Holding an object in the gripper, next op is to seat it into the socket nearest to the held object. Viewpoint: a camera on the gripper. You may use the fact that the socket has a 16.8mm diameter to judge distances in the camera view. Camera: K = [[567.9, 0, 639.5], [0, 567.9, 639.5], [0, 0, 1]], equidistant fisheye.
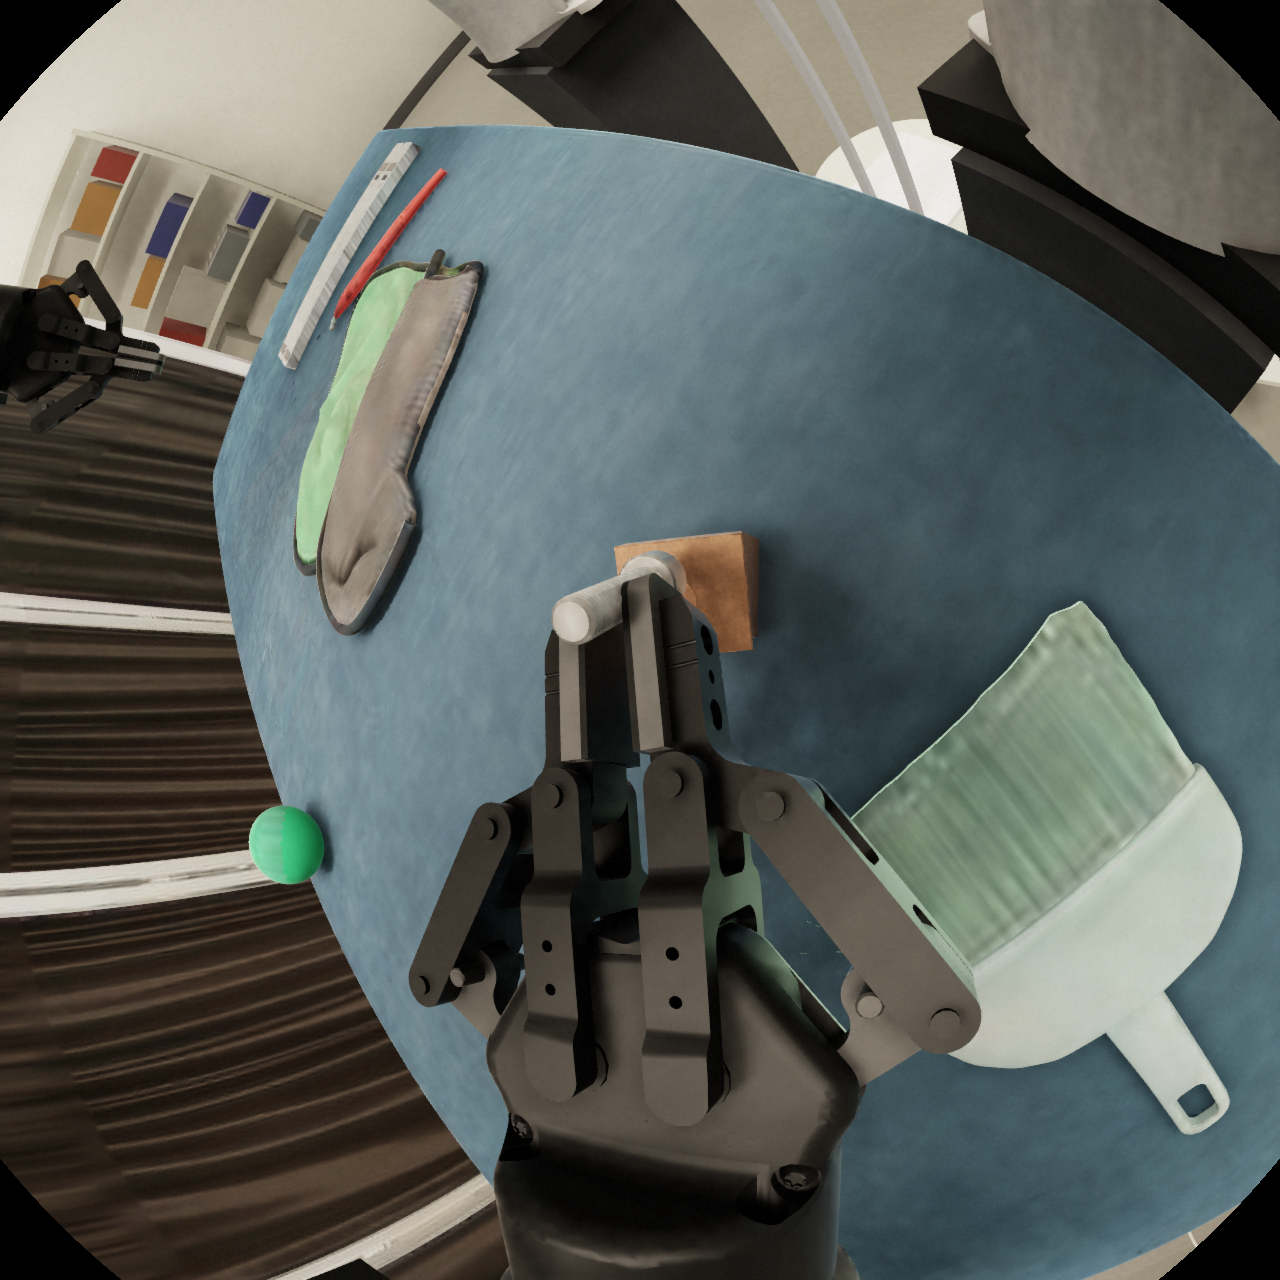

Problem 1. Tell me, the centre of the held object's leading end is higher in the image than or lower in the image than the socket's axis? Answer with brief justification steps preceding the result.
Leading end at [659, 579], socket at [667, 604]
Gap along the axis ≈ 14.5 mm
Pushed straight in, it lands at [665, 573]
Its miss has a component of 30.6 px up in the image
Scale that way ≈ 3.37 px/mm
Offset = 30.6 / 3.37 = 9.1 mm
=> higher

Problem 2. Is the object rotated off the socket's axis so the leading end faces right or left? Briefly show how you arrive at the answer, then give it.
Leading end at [659, 579]
30 mm back along its center line: [613, 601]
If it were straight, that would be at [642, 595]
The difference has a component of 30.1 px left
At about 4.53 px/mm, that's 30.1 / 4.53 = 6.6 mm
Its rear end leans asin(6.6 / 30) = 13° that way, so its leading end points right
=> right

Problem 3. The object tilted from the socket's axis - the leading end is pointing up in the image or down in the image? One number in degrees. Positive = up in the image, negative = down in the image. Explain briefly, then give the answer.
Leading end at [659, 579]
30 mm back along its center line: [613, 601]
If it were straight, that would be at [642, 595]
The difference has a component of 6.9 px down in the image
At about 4.54 px/mm, that's 6.9 / 4.54 = 1.5 mm
Its rear end leans asin(1.5 / 30) = 3° that way, so its leading end points up in the image
=> +3

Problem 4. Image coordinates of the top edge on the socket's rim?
[667, 575]

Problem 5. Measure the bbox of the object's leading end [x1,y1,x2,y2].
[631, 549, 687, 608]

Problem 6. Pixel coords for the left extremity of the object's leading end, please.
[631, 577]

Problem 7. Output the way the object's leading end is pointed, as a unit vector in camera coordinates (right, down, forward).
[0.37, -0.26, 0.89]

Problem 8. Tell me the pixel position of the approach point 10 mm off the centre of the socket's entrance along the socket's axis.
[663, 610]

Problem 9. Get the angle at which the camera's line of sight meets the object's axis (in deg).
22 deg
